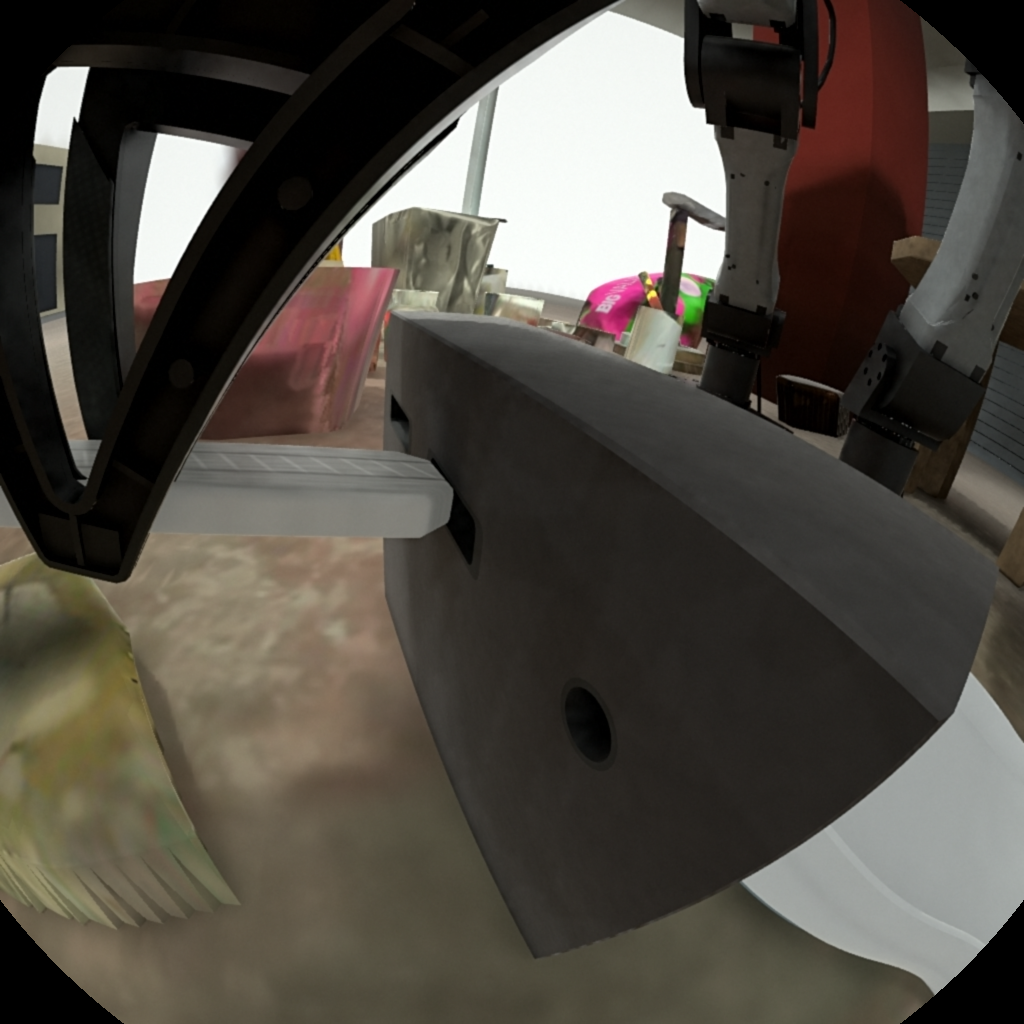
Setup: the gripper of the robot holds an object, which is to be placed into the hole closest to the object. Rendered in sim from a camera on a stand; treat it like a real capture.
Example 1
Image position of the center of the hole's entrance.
(448, 506)
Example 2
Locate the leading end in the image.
(440, 491)
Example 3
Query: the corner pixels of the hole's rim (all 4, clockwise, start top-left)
(431, 454), (476, 523), (471, 570), (428, 493)
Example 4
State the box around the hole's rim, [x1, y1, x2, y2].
[428, 454, 476, 570]
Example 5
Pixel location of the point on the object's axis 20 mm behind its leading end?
(307, 485)
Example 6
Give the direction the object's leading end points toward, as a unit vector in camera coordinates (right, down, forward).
[0.89, 0.03, 0.46]
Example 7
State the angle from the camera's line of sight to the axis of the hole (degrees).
73°
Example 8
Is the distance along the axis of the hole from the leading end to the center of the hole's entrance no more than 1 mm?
Yes
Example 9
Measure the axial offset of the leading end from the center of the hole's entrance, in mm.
0.6 mm
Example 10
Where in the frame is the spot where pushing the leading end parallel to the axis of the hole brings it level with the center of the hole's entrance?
(443, 491)
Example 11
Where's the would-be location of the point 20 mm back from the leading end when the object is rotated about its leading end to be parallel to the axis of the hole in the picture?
(308, 502)
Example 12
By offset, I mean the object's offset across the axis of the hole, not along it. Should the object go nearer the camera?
Yes
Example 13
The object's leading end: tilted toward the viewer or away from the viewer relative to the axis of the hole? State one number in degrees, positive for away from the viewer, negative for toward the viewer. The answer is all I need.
2
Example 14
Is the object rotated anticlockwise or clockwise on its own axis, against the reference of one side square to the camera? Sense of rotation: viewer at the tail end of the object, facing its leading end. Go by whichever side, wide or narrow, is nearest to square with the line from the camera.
Clockwise
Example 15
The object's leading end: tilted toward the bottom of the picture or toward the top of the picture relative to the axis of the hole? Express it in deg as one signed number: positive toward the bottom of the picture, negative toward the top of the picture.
7
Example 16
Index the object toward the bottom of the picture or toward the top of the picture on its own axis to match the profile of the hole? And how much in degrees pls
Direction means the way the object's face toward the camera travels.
Down, 6°
